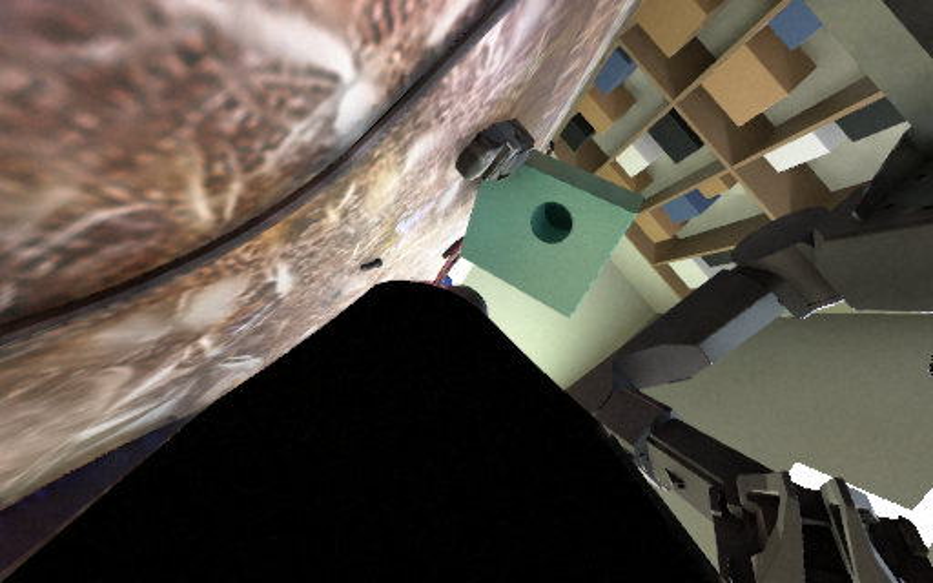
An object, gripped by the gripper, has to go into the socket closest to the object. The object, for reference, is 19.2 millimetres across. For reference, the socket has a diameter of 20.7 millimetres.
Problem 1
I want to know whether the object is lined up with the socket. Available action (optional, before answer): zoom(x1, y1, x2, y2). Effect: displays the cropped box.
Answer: zoom(380, 160, 570, 350)
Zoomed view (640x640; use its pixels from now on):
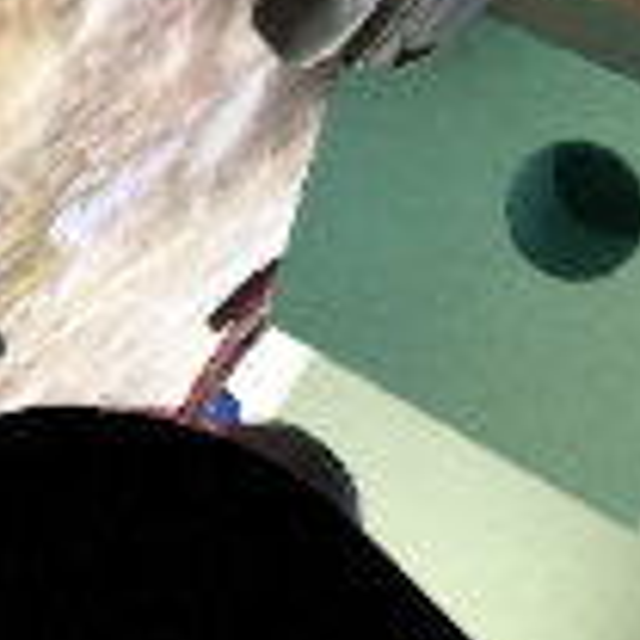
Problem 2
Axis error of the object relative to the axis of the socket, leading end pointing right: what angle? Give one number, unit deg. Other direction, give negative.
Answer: 8
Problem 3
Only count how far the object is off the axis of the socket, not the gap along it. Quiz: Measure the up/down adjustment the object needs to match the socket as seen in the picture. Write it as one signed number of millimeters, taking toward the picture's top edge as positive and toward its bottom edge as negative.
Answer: +7 mm
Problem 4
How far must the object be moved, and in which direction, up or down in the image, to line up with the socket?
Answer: 7 mm up
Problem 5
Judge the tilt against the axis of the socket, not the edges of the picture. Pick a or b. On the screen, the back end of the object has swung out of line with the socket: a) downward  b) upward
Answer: a
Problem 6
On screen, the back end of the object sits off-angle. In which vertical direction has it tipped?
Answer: Down
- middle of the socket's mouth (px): (573, 212)
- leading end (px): (305, 471)
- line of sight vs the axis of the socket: 23 degrees
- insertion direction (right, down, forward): [0.50, -0.43, 0.75]
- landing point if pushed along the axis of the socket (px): (539, 255)
